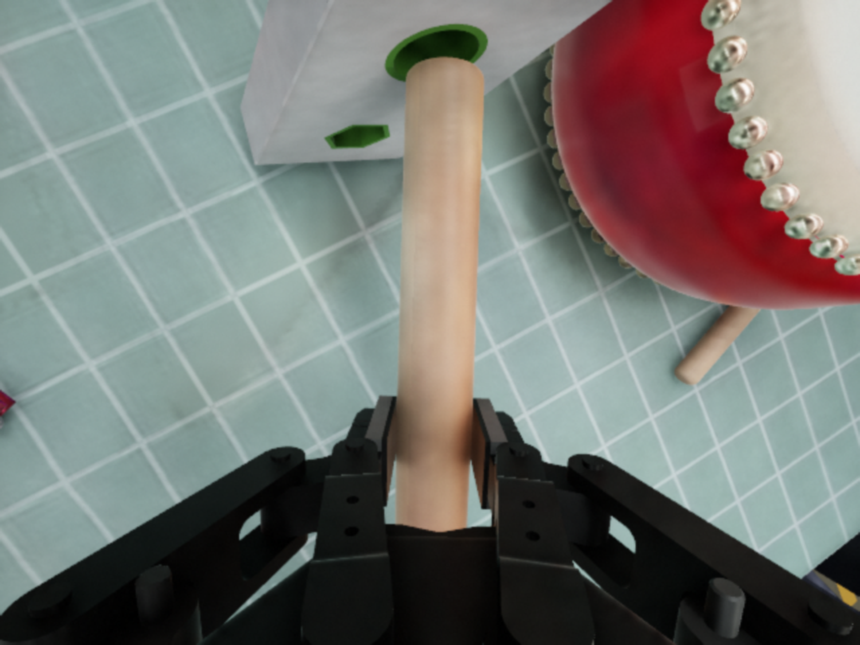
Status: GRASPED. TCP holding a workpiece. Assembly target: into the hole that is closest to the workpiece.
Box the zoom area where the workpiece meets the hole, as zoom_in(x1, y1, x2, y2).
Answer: zoom_in(220, 0, 620, 400)
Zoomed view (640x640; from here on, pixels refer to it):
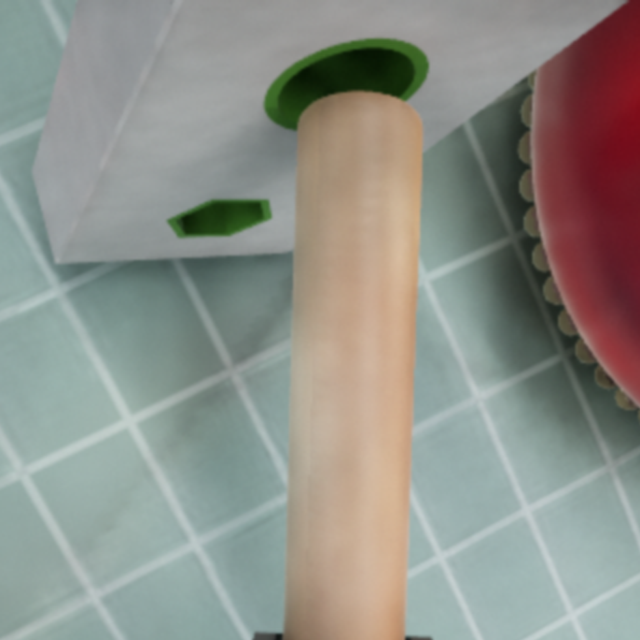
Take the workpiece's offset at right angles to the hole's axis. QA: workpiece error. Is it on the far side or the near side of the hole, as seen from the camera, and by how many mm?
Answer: Far side, 1.8 mm
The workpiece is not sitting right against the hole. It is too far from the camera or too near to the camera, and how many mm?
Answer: Too far from the camera, by 1.8 mm.
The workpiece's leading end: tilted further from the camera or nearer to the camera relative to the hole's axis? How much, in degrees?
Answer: 1° nearer
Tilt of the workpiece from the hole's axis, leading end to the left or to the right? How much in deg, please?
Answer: 13° right
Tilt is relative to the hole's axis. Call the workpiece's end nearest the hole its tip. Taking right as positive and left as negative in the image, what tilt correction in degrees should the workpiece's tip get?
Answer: -13°
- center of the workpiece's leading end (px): (360, 113)
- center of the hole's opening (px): (345, 90)
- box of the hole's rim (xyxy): [277, 47, 415, 125]
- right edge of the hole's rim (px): (415, 71)
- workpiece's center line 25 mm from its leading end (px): (356, 247)
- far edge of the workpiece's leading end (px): (364, 137)
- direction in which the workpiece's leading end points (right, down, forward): [0.03, -0.98, -0.18]
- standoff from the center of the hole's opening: 4.1 mm
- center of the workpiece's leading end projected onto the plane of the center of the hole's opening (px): (356, 92)
